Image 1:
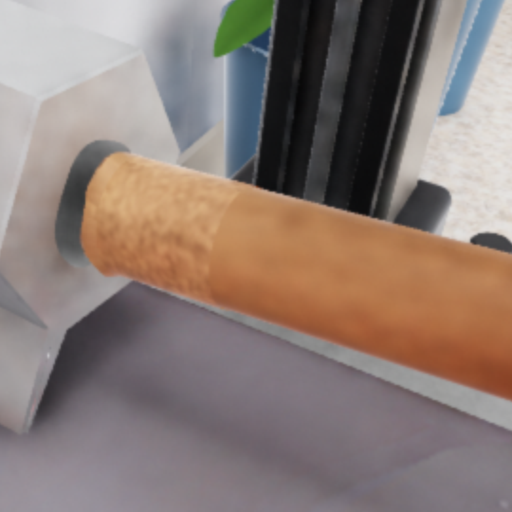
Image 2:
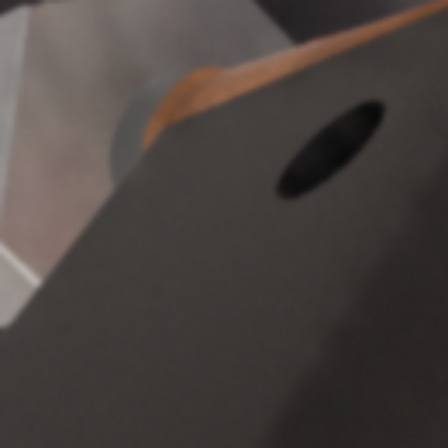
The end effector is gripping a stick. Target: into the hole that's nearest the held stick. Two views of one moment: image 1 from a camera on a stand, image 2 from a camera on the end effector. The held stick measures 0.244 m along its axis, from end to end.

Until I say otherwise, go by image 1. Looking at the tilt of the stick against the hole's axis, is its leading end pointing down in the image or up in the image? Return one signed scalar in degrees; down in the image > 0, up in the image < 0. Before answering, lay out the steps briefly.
Leading end at [114, 211]
50 mm back along its center line: [418, 300]
If it were straight, that would be at [407, 341]
The difference has a component of 40.9 px up in the image
At about 7.55 px/mm, that's 40.9 / 7.55 = 5.4 mm
Its tail end leans asin(5.4 / 50) = 6° that way, so its leading end points down in the image
=> +6
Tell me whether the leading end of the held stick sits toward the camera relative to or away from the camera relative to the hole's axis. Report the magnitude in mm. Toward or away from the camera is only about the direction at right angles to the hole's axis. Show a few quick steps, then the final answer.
Image 1: leading end at [114, 211], hole at [98, 202]
Image 2: leading end at [225, 171], hole at [200, 178]
Let g be the gap along the axis, d the offset away from image 1's camera, and s the offset downward in image 1
s ≈ 0.3 mm
In image 1 it looks 2.8 mm out along the axis: 0.84 g + 0.54 d = 2.8
In image 2 it looks 0.3 mm across the axis (down is positive): -0.98 d + 0.18 s = 0.3
Solving: g = 3.5 mm, d = -0.3 mm
=> Toward, 0.3 mm
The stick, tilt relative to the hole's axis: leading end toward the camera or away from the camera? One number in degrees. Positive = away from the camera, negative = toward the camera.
+4
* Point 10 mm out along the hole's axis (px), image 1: [150, 225]
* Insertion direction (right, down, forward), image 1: [-0.86, -0.43, 0.28]
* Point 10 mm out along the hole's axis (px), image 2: [265, 152]
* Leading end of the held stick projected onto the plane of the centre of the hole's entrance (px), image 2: [203, 180]
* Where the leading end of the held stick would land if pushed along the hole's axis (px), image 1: [96, 204]
